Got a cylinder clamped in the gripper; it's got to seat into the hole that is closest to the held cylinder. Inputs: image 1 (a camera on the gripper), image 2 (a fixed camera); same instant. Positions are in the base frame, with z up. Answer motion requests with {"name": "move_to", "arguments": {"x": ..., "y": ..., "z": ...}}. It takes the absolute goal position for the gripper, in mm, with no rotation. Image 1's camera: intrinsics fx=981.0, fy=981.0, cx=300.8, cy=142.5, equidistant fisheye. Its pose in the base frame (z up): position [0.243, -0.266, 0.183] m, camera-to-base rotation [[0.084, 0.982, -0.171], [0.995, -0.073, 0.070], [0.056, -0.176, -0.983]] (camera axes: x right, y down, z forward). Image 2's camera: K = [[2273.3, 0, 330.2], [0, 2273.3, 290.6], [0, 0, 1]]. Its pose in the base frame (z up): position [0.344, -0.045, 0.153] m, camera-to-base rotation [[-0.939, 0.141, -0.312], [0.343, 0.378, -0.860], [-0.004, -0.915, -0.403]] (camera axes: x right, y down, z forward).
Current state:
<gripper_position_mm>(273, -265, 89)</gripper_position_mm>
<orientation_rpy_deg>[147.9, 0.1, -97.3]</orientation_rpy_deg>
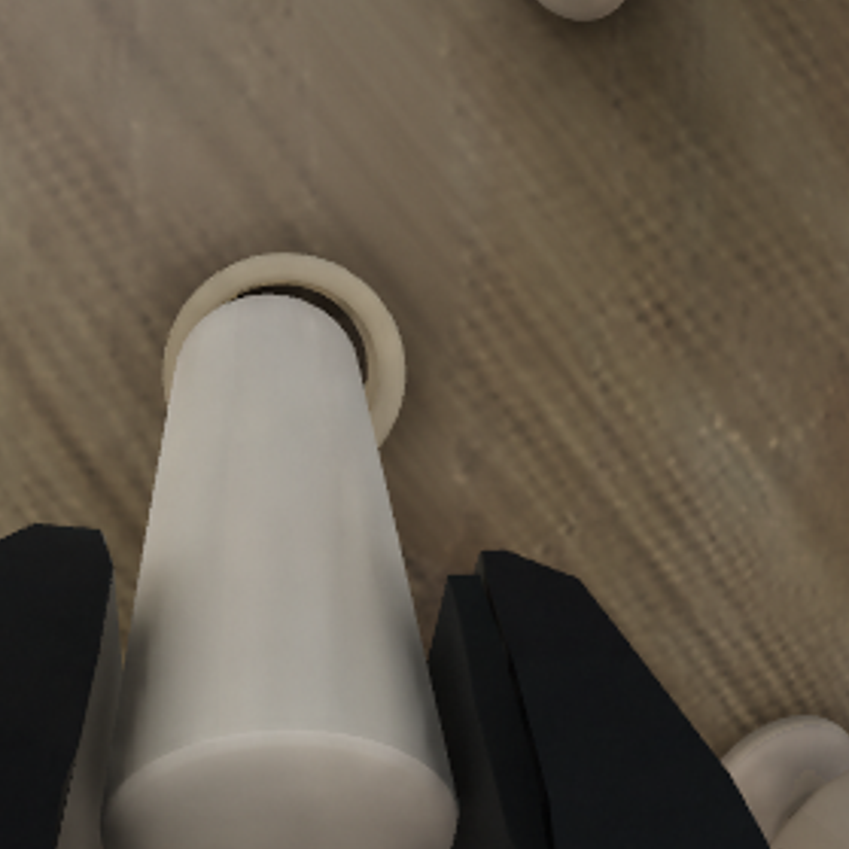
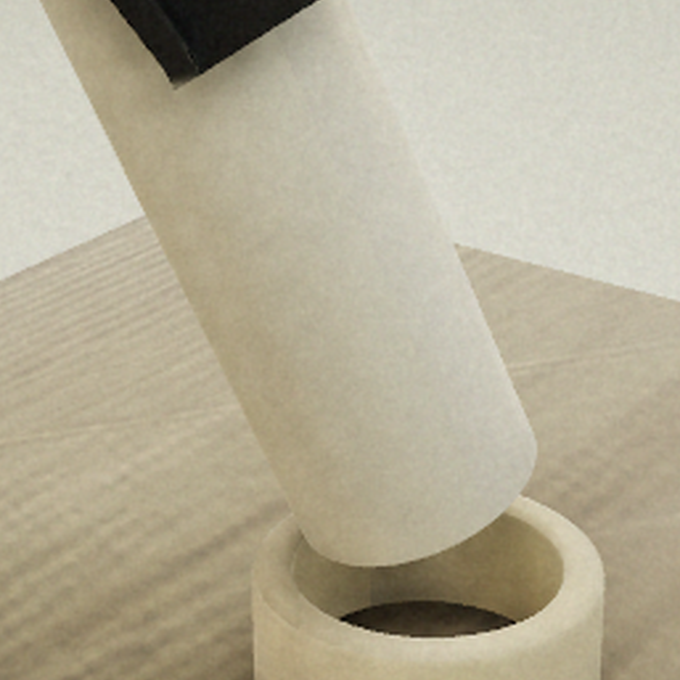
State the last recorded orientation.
[147.9, 0.1, -97.3]

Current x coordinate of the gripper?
273 mm
